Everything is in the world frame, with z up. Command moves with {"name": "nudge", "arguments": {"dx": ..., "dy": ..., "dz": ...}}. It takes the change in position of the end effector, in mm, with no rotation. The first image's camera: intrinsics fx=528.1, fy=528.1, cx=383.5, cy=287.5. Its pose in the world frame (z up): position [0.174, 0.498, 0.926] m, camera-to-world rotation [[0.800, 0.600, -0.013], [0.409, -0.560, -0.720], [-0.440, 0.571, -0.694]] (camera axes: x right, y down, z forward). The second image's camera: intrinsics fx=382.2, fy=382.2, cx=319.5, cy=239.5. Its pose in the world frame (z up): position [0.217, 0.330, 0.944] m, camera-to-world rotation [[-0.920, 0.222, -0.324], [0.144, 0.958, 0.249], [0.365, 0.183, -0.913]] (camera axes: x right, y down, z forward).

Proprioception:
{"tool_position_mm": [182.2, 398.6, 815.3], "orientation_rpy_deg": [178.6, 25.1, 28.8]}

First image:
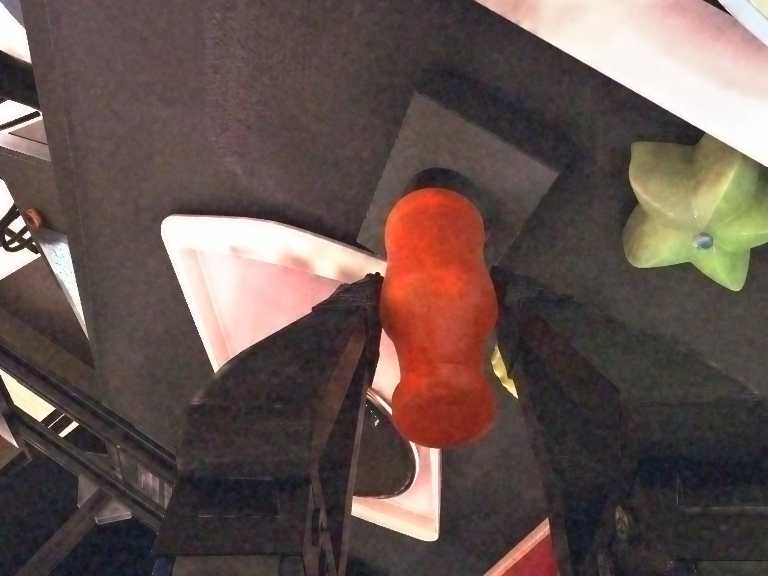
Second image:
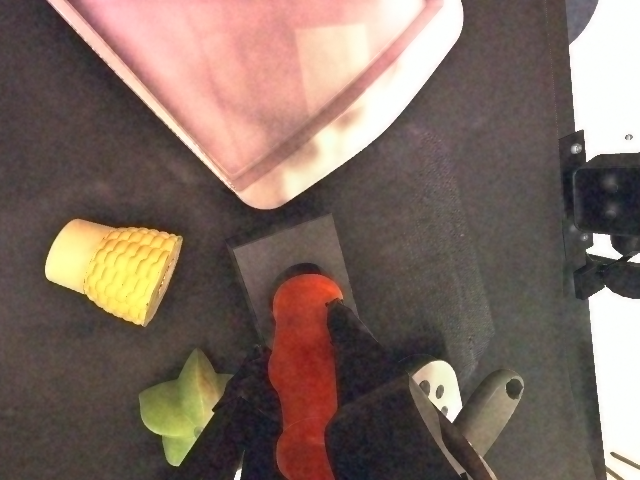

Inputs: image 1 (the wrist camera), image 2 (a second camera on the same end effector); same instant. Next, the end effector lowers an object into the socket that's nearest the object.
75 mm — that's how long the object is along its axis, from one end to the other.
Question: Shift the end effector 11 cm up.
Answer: {"name": "nudge", "arguments": {"dx": 0.0, "dy": 0.0, "dz": 110.0}}

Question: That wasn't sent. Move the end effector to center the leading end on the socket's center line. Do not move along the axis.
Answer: {"name": "nudge", "arguments": {"dx": 0.0, "dy": 0.7, "dz": 0.0}}
